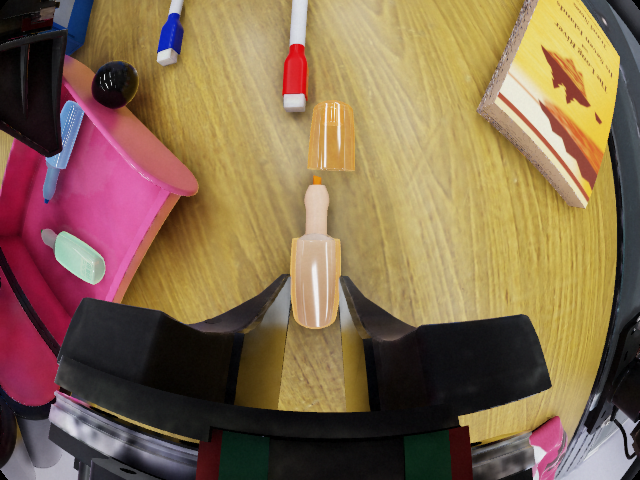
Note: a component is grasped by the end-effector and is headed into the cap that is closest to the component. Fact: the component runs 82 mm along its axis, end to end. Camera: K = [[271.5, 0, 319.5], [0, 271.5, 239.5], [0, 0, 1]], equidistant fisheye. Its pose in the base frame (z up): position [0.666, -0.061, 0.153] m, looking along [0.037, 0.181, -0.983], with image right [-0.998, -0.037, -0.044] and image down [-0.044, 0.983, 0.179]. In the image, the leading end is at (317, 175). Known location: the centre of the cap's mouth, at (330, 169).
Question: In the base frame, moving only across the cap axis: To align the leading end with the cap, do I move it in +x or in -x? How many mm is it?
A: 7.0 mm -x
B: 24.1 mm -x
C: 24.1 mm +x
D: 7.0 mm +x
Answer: A
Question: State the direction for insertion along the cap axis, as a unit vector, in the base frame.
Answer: [0.00, -1.00, 0.00]
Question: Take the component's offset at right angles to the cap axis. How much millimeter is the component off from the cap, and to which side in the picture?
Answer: 7.1 mm to the left
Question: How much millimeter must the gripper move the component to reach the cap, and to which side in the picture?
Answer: 7.1 mm to the right
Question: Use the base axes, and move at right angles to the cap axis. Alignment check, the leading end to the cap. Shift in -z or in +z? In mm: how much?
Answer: Hard to tell from this view: somewhere between 9.0 mm -z and 21.0 mm +z. I'd look again from closer, or from another side.
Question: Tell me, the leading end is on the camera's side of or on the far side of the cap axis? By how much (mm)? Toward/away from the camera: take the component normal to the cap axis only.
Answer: Can't tell exactly from this view: somewhere between 20.0 mm to the camera's side and 8.0 mm to the far side. A closer look or another angle would help.
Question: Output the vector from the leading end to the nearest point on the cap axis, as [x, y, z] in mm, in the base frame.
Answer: [-7.0, 0.0, -1.0]
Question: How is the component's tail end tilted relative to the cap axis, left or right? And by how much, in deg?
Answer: Right, 1.2°
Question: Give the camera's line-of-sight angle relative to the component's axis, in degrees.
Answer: 81.5°
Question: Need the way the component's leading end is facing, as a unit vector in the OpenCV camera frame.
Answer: [0.02, -1.00, -0.09]
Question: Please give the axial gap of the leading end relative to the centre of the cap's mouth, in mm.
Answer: 3.4 mm
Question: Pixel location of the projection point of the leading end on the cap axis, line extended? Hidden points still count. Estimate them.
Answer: (330, 175)
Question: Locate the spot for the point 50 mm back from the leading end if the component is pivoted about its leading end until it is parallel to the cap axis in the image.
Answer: (314, 267)
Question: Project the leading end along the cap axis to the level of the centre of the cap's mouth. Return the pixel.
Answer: (317, 168)
